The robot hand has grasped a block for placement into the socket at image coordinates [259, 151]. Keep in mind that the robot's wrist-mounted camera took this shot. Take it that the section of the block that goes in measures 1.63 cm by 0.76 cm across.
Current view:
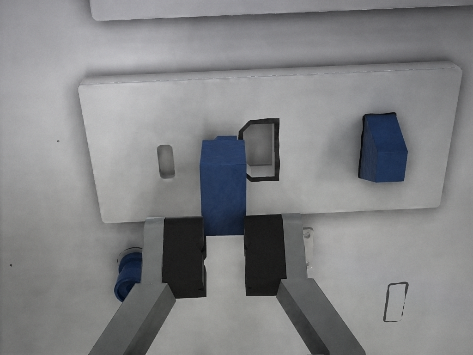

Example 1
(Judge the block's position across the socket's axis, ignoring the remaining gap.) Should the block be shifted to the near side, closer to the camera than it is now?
No
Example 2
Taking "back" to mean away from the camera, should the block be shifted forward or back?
back
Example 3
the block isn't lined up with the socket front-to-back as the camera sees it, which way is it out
forward, toward the camera
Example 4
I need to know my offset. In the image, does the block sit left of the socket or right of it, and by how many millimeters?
Left of it, 10.9 mm
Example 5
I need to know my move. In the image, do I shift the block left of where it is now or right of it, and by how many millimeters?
Right of it, 10.9 mm
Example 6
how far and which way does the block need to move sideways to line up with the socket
10.9 mm right
